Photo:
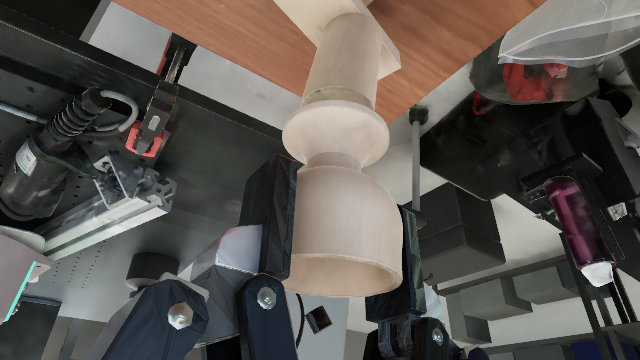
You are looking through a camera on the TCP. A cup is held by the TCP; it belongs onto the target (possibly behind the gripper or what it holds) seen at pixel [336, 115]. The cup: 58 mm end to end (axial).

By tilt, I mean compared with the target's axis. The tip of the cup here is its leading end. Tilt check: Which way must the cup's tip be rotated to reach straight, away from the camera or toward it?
The tip must be rotated 3.1° away from the camera.
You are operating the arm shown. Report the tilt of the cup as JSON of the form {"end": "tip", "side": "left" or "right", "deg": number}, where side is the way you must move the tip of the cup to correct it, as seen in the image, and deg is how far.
{"end": "tip", "side": "left", "deg": 2.1}
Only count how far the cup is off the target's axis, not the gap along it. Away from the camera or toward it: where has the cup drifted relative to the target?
Toward it
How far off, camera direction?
2.2 mm too close to the camera.
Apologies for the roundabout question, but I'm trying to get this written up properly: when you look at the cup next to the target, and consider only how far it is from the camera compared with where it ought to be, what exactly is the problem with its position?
It's too close to the camera
